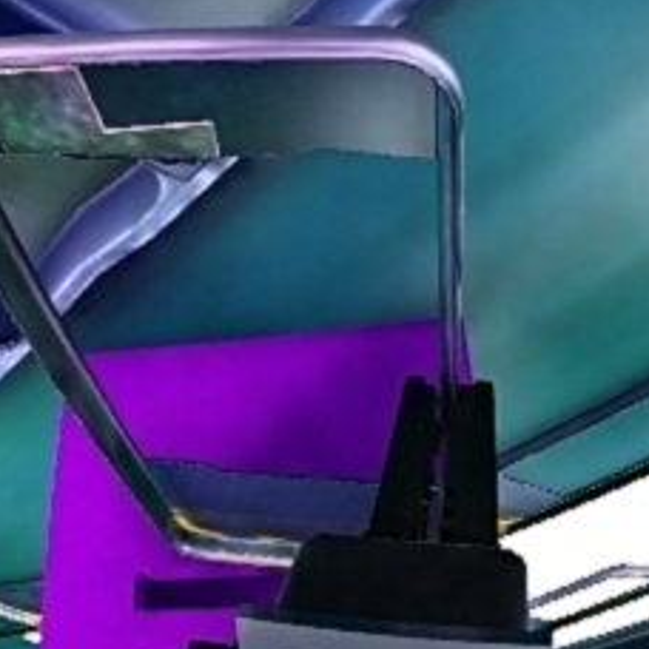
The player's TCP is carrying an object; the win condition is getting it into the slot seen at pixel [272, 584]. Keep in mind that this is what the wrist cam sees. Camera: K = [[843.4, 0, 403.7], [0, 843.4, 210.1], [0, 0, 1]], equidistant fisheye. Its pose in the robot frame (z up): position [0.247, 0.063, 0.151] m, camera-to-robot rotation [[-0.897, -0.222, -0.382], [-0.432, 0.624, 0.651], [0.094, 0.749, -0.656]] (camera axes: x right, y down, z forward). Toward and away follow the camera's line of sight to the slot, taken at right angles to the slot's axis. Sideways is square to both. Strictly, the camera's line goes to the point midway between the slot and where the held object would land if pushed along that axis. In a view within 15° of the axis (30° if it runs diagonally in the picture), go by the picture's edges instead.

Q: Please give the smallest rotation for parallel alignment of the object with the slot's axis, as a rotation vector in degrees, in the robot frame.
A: [-2, -1, 1]
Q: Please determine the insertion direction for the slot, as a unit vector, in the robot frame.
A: [-0.49, 0.87, 0.00]
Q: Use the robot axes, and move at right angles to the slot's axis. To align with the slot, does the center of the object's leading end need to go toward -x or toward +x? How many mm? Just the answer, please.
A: 11 mm +x
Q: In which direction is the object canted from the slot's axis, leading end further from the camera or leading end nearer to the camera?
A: nearer
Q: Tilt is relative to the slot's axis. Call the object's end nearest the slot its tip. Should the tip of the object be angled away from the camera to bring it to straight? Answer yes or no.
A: yes
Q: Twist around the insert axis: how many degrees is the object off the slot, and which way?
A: 10°, clockwise
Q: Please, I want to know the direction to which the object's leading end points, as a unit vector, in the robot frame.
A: [-0.47, 0.88, 0.05]
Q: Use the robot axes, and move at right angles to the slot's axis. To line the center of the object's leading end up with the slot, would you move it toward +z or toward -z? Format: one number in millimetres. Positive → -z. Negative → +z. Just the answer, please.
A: -5
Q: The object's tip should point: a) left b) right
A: b
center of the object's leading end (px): x=312, y=558
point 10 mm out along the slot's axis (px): x=265, y=574
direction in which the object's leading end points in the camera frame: [0.04, 0.69, 0.72]
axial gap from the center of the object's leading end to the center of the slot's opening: 5 mm
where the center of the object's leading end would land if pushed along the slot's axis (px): x=314, y=563
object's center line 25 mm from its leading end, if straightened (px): x=296, y=528
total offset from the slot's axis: 13 mm
